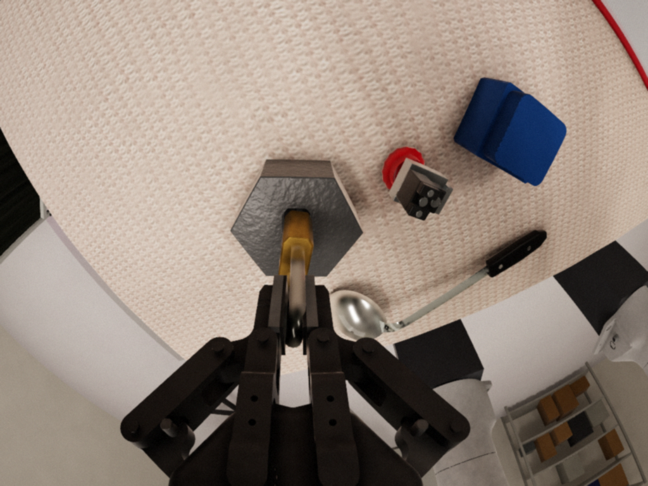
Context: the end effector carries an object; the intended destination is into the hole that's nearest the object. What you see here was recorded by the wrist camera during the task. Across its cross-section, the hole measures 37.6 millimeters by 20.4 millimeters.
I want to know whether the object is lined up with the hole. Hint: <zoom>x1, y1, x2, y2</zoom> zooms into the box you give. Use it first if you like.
<zoom>220, 150, 440, 370</zoom>
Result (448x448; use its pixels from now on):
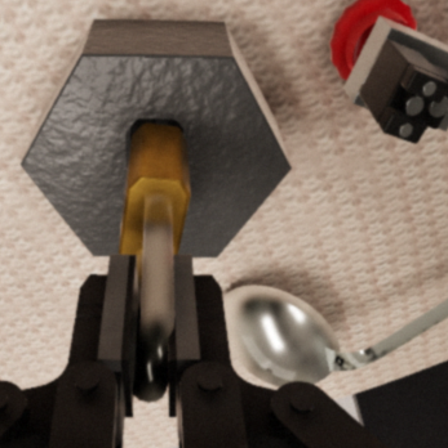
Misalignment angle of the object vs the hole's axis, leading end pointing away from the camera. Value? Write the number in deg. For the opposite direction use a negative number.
-1
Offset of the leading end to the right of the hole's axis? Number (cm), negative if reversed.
-0.05
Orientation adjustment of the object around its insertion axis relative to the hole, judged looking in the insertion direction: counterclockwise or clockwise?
counterclockwise
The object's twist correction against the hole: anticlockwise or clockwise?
The twist correction is anticlockwise.
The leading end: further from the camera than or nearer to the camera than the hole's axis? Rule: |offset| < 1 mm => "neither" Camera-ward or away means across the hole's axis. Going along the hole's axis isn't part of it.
Nearer
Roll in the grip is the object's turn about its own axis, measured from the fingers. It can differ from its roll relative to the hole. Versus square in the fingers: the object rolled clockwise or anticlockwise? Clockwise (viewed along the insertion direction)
Clockwise
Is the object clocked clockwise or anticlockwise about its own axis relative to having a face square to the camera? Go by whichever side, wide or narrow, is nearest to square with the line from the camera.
Clockwise
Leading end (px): (154, 169)
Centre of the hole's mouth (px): (155, 167)
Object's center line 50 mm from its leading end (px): (152, 269)
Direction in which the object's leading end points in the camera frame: [-0.07, -0.57, 0.82]
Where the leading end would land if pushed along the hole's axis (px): (154, 163)
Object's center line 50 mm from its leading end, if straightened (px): (151, 267)
